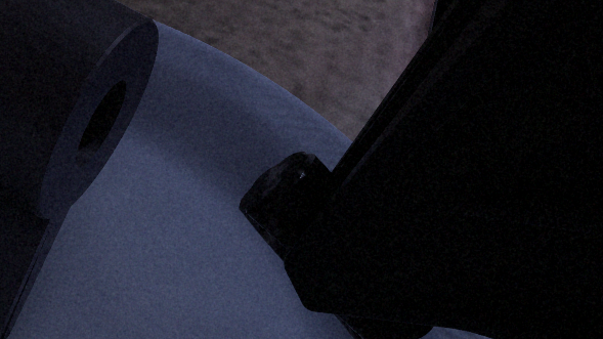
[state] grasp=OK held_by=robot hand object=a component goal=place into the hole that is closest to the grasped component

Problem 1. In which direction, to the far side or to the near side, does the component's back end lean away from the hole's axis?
far side

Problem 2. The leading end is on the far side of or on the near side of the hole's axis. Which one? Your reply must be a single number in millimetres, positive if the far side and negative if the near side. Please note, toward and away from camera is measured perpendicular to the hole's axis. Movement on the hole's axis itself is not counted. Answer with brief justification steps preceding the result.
Leading end at [273, 180], hole at [101, 124]
Gap along the axis ≈ 31.3 mm
Pushed straight in, it lands at [121, 95]
Its miss has a component of 3.8 px to the far side
Scale that way ≈ 1.39 px/mm
Offset = 3.8 / 1.39 = 2.7 mm
Answer: +2.7

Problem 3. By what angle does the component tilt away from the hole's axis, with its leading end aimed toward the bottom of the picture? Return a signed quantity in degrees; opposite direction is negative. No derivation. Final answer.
-18

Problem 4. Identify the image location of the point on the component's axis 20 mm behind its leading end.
[343, 259]

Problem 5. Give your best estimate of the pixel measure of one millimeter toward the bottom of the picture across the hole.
5.6
